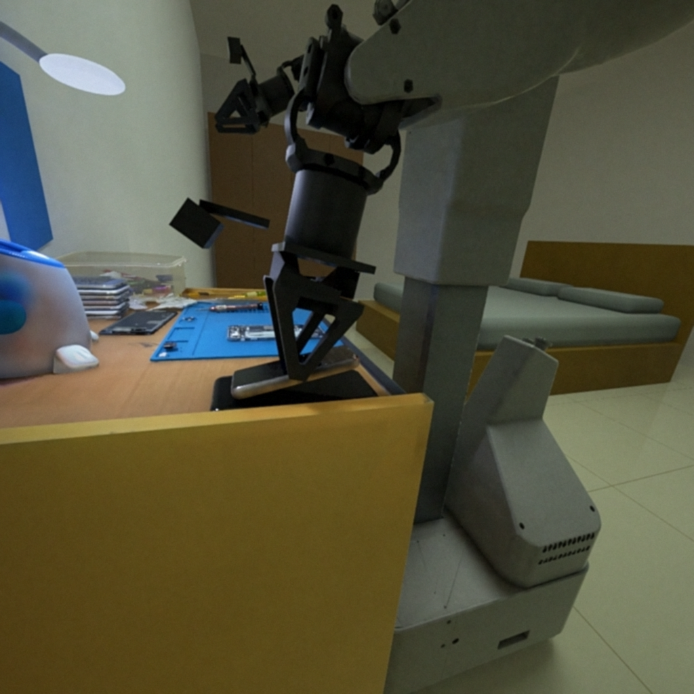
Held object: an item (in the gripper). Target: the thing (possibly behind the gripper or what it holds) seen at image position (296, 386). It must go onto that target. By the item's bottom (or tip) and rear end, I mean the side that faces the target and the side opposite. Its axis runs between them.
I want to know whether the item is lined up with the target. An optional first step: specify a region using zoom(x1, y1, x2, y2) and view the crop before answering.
zoom(150, 200, 490, 540)
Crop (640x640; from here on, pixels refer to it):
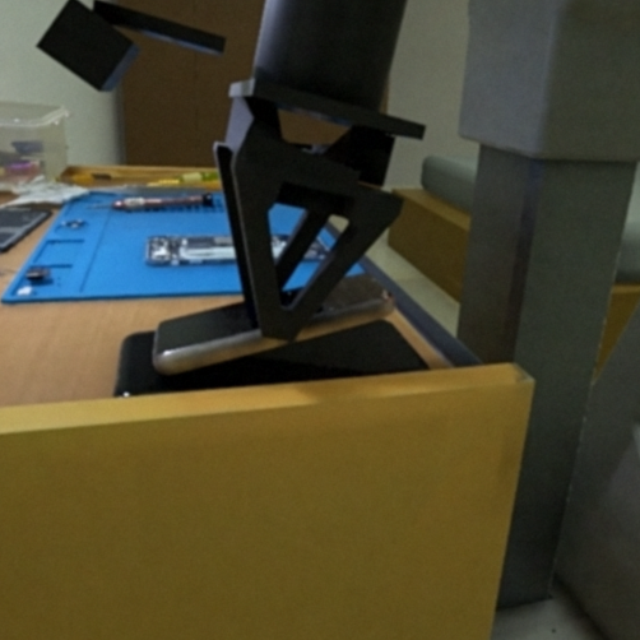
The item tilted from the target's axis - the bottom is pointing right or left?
right
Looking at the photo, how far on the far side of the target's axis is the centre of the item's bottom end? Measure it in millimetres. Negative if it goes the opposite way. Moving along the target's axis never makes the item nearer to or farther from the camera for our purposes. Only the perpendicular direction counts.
-4
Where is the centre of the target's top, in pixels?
(275, 350)
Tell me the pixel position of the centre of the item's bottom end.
(277, 329)
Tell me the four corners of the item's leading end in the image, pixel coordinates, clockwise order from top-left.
(162, 341), (371, 288), (398, 316), (159, 380)
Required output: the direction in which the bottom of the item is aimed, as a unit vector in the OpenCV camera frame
[0.15, 0.93, 0.33]
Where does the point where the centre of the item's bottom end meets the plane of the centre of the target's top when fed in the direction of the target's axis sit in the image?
(276, 354)
